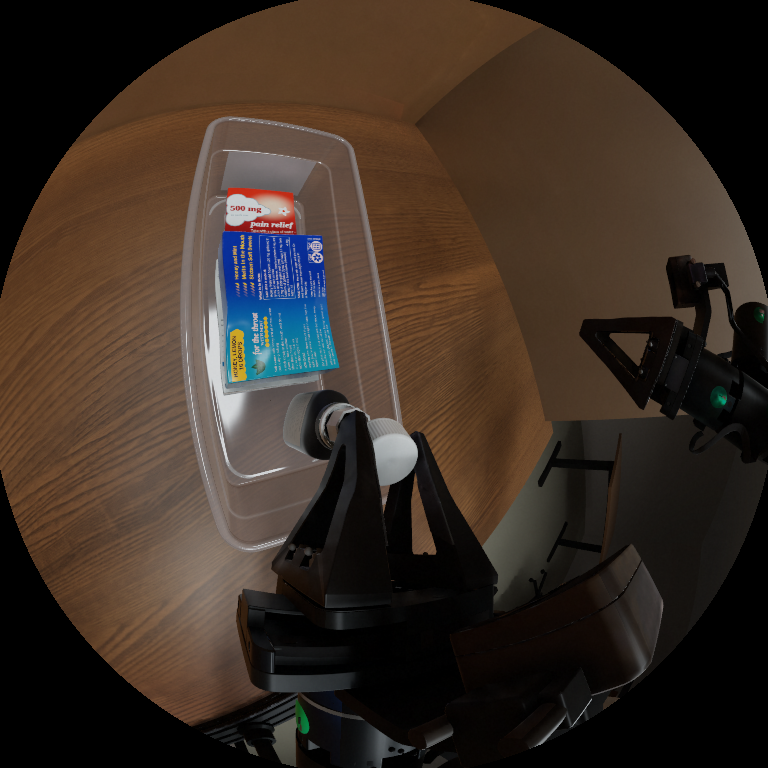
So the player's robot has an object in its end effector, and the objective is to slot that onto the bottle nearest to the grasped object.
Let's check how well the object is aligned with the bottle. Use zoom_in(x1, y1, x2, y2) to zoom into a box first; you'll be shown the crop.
zoom_in(300, 390, 410, 500)
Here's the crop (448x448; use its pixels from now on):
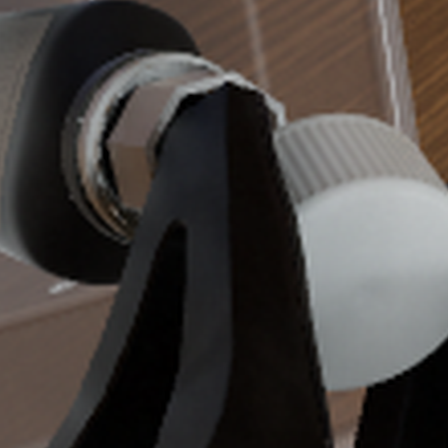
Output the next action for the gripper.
Swing the object's rear end 26 degrees toward the top of the picture and 10 degrees further from the camera, pivoting on its leading end. Shift the object 6.1 mm toward the top of the picture and 1.7 mm nearer to the camera. Then guide it straight on.
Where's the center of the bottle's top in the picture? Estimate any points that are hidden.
(222,158)
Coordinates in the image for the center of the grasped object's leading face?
(320,221)
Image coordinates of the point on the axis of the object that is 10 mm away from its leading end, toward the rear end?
(346,265)
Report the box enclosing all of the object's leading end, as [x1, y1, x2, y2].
[201, 112, 433, 319]
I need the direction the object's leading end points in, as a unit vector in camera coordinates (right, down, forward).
[-0.32, -0.32, 0.89]
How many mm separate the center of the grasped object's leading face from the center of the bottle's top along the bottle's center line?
23.5 mm
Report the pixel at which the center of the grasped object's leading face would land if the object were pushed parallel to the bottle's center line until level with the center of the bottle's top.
(226,203)
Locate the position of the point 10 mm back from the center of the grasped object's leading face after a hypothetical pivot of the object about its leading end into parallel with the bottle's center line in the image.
(369,230)
